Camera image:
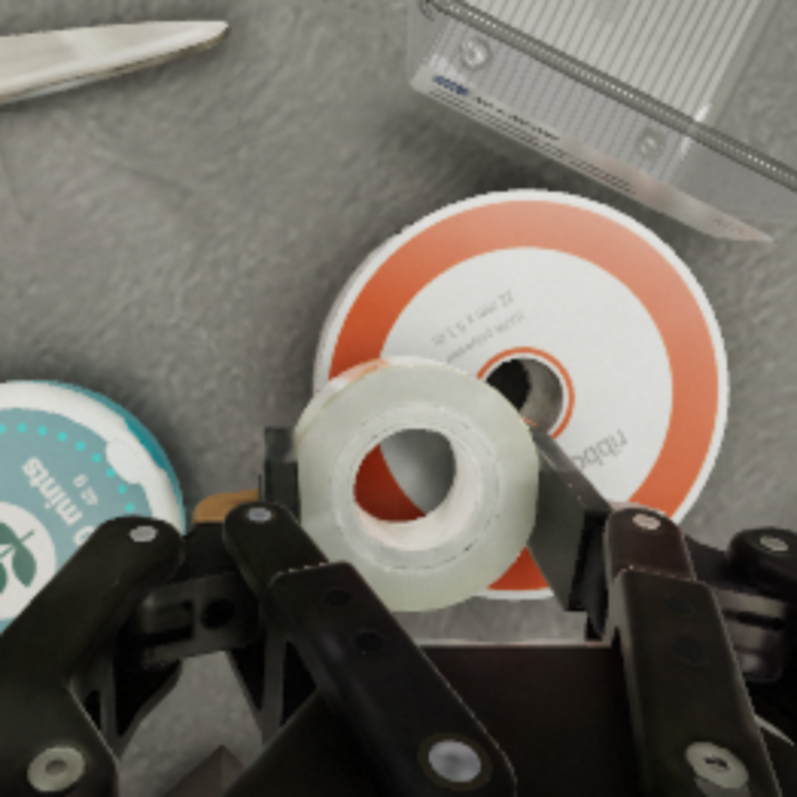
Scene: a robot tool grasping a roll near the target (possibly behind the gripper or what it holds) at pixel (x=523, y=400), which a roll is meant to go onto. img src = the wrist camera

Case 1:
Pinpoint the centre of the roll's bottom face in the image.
(407, 464)
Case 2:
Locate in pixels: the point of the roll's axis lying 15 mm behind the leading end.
(419, 481)
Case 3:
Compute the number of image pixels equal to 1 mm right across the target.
4.1
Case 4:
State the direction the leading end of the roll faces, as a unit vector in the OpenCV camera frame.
[-0.04, -0.11, 0.99]
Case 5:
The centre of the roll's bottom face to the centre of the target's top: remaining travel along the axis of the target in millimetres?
4.9 mm
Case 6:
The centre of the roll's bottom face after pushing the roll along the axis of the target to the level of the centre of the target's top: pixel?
(403, 460)
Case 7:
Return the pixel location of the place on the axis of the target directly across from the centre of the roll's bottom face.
(529, 403)
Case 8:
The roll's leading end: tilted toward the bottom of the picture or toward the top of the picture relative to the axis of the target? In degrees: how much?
Up, 1°
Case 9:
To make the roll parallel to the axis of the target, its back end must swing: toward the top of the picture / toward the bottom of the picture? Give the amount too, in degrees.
Up, 1°
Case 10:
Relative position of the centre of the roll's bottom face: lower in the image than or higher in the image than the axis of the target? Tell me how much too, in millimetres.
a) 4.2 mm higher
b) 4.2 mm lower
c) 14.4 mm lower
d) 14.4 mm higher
c
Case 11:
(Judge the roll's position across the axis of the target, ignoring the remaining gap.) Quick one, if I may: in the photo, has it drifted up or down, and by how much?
Down, 14.4 mm
